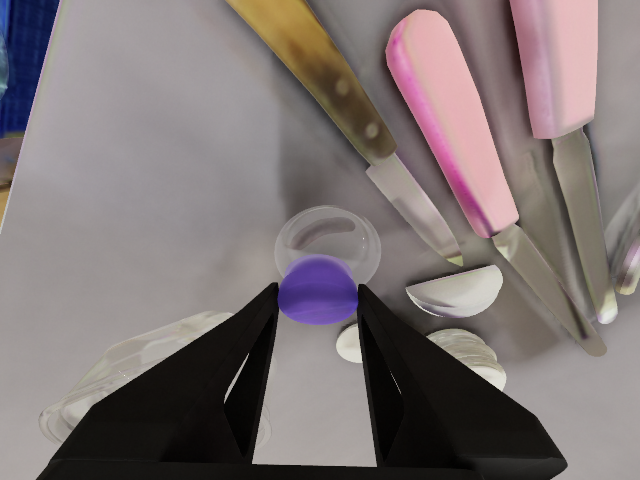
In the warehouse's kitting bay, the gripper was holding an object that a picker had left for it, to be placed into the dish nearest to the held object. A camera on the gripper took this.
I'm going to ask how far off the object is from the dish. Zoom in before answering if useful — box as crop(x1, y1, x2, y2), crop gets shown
crop(180, 130, 420, 370)
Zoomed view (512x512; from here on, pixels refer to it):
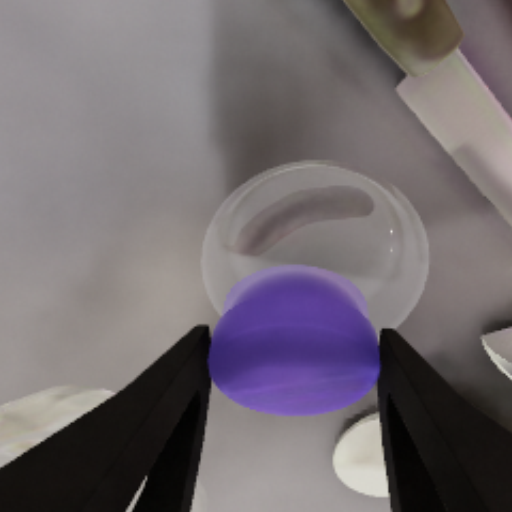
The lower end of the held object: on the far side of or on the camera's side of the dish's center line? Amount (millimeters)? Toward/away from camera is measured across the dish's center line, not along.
Far side, 10 mm
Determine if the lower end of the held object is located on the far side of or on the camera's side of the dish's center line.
Far side
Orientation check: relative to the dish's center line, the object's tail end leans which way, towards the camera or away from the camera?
Away
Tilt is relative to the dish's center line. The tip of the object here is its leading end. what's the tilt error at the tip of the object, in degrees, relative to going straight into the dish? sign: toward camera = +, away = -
+17°
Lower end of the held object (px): (295, 313)
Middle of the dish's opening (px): (315, 268)
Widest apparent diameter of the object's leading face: 144 px
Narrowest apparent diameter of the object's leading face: 88 px
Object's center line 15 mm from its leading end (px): (294, 364)
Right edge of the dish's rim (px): (422, 264)
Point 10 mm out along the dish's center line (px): (317, 289)
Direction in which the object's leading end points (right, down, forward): [0.02, -0.68, 0.73]
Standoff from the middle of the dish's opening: 6 mm
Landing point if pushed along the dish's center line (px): (295, 299)
